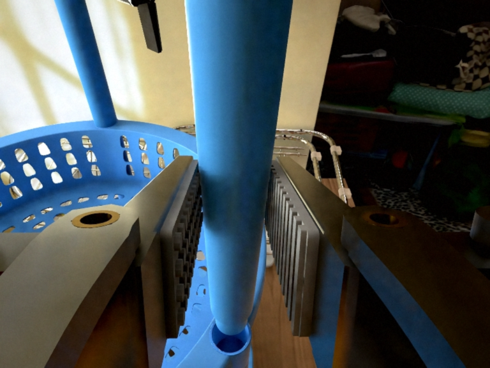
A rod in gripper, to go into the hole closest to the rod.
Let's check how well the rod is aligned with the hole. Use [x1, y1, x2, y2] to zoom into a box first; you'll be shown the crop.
[190, 228, 330, 368]
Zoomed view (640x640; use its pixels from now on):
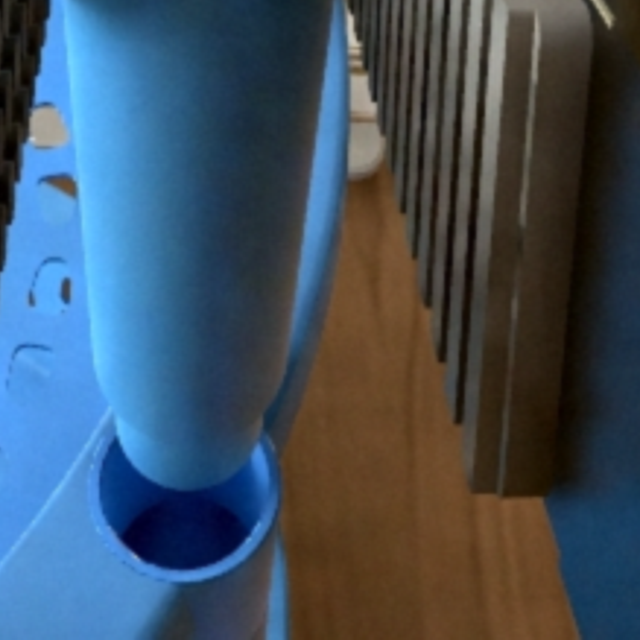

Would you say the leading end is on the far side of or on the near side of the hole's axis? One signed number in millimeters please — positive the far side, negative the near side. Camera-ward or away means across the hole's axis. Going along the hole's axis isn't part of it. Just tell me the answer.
5.7

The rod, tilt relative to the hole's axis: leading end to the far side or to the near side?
far side

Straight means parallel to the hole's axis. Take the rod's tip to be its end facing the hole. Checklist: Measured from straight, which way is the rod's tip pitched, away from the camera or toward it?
The tip is pitched 3° away from the camera.

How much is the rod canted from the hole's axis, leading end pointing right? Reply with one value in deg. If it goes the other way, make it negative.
-1

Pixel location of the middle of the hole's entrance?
(184, 482)

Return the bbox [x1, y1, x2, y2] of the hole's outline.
[100, 402, 267, 569]

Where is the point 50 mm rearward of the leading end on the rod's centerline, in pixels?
(194, 201)

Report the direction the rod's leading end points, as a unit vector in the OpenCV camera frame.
[-0.04, 0.70, 0.72]

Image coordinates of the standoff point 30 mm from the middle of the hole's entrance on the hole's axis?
(182, 356)

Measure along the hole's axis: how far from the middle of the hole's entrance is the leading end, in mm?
4.4 mm

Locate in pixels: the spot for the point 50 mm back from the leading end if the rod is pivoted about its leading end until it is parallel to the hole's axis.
(186, 174)

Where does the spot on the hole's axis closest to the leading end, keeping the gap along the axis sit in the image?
(184, 465)

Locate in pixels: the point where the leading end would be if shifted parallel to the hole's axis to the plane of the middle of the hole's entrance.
(189, 434)
